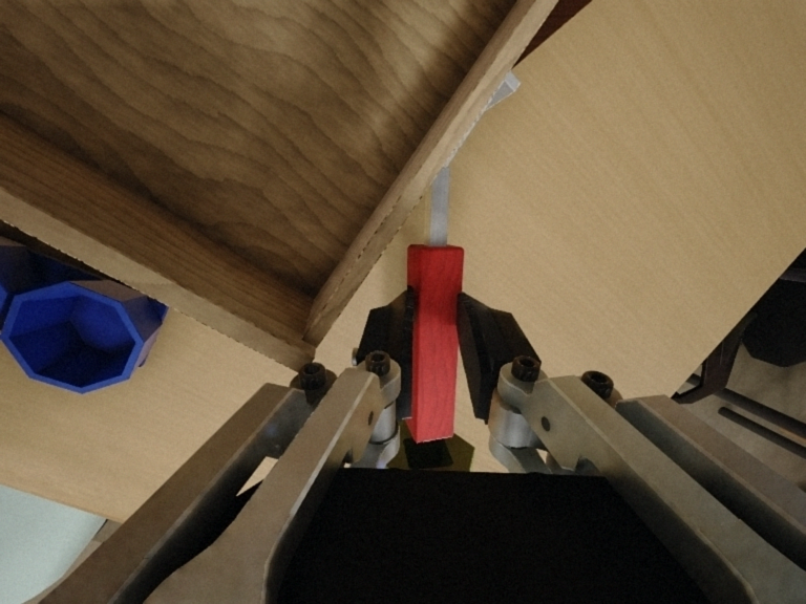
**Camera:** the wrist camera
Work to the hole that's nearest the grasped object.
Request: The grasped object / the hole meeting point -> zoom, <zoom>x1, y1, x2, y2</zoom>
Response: <zoom>260, 210, 520, 470</zoom>
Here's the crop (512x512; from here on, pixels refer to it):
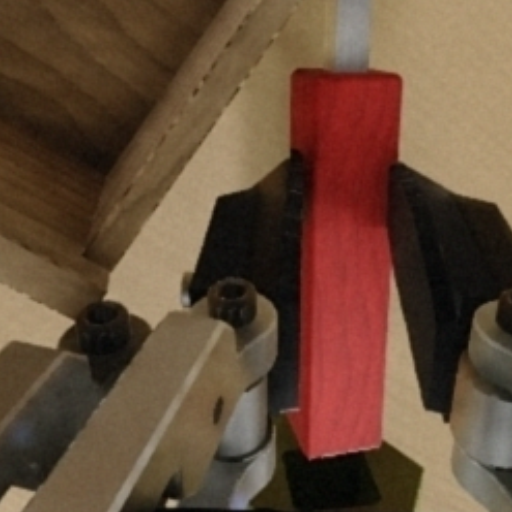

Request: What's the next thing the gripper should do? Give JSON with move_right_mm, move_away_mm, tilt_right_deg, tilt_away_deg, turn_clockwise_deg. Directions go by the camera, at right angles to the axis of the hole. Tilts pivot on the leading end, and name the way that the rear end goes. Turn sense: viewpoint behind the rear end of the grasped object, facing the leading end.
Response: {"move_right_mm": -0.1, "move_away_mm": 0.1, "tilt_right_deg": 1, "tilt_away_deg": -1, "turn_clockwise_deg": 6}

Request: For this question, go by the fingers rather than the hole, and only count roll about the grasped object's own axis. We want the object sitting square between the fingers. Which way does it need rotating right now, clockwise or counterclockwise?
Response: It needs rotating clockwise, by 17°.

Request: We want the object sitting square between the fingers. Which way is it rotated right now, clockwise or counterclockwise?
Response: Right now it's rotated counterclockwise, by 17°.
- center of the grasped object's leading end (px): [331, 431]
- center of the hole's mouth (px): [329, 475]
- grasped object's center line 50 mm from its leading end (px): [339, 224]
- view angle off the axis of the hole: 50 degrees
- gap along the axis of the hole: 12.1 mm
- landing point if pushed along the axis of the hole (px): [329, 476]
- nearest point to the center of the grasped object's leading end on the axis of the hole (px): [331, 431]
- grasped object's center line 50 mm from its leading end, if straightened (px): [342, 226]
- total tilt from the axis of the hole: 1 degree
